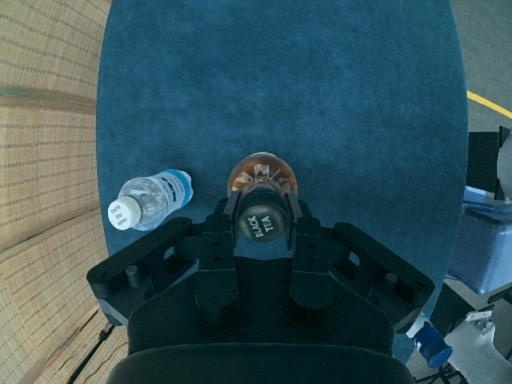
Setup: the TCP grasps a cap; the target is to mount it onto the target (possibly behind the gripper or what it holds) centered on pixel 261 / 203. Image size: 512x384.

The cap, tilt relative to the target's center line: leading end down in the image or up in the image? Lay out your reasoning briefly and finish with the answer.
Leading end at (262, 208)
10 mm back along its center line: (262, 218)
If it were straight, that would be at (262, 213)
The difference has a component of 5.8 px down in the image
At about 1.61 px/mm, that's 5.8 / 1.61 = 3.6 mm
Its rear end leans asin(3.6 / 10) = 21° that way, so its leading end points up in the image
So: up
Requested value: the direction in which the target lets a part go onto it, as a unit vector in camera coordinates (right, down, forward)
[0.03, -0.18, 0.98]
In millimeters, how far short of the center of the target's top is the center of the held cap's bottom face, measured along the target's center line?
Unclear from nearly end-on: roughly 7 to 24 mm. A side view would settle it.
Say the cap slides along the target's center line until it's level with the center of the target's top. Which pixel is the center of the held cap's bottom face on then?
(262, 204)
